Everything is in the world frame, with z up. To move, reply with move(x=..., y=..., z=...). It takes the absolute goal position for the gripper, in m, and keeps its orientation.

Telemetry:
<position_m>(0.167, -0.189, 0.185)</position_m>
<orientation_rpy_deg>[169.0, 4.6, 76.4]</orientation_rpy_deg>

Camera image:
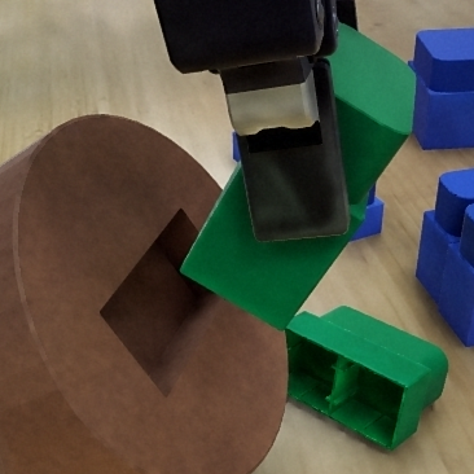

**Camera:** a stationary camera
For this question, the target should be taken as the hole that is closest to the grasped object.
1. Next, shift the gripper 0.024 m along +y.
move(x=0.167, y=-0.165, z=0.185)
